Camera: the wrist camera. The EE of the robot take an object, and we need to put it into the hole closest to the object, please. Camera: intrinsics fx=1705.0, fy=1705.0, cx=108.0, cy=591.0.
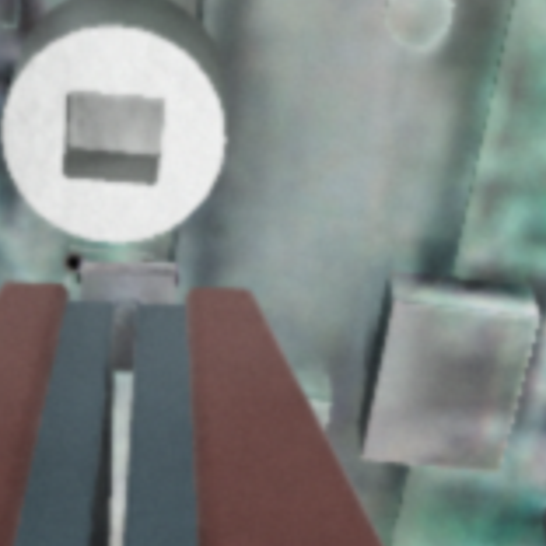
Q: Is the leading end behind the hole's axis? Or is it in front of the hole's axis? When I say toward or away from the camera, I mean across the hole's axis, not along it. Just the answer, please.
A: Behind
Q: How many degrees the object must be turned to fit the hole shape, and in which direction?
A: 4° clockwise
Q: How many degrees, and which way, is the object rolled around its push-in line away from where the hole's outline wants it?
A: 4° counterclockwise.
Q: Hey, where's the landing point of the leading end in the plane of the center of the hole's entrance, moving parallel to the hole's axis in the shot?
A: (140, 182)
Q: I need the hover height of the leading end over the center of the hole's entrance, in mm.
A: 20.5
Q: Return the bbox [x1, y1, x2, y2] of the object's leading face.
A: [80, 260, 178, 338]
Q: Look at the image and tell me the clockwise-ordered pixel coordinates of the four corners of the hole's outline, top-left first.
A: (67, 89), (165, 98), (157, 186), (61, 177)
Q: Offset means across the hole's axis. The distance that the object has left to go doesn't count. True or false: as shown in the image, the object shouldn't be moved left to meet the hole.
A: False
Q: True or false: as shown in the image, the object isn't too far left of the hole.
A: True
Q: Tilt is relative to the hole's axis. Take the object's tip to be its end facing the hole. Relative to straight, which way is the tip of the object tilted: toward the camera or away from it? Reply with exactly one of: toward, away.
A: away
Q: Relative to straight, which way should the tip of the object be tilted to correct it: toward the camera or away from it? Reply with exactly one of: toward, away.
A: toward
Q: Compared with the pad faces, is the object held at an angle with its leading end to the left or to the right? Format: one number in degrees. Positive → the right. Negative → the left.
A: 0
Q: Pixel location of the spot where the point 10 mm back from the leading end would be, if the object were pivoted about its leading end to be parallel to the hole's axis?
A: (121, 370)
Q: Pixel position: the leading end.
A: (128, 299)
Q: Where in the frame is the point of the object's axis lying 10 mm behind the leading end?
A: (125, 345)
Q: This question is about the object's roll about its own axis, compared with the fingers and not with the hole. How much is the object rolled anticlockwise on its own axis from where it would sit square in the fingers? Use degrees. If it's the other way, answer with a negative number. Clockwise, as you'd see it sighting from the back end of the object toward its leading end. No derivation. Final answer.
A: +1
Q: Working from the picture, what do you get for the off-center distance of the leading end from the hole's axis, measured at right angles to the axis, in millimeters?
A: 4.0
